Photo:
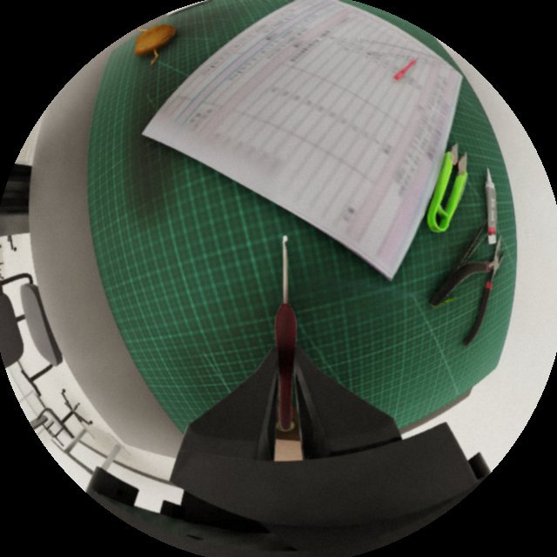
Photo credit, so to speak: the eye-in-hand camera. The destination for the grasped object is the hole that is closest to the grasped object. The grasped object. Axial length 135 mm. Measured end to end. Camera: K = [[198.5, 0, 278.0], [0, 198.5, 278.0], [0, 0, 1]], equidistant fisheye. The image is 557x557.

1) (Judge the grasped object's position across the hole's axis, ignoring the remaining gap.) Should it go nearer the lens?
No

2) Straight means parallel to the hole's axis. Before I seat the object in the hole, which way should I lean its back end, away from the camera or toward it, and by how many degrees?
Toward the camera, by 3 degrees.

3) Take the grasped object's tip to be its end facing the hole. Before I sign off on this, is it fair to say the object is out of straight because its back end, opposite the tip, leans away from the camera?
Yes

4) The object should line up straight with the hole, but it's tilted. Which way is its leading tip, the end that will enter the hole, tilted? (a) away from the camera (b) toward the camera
b
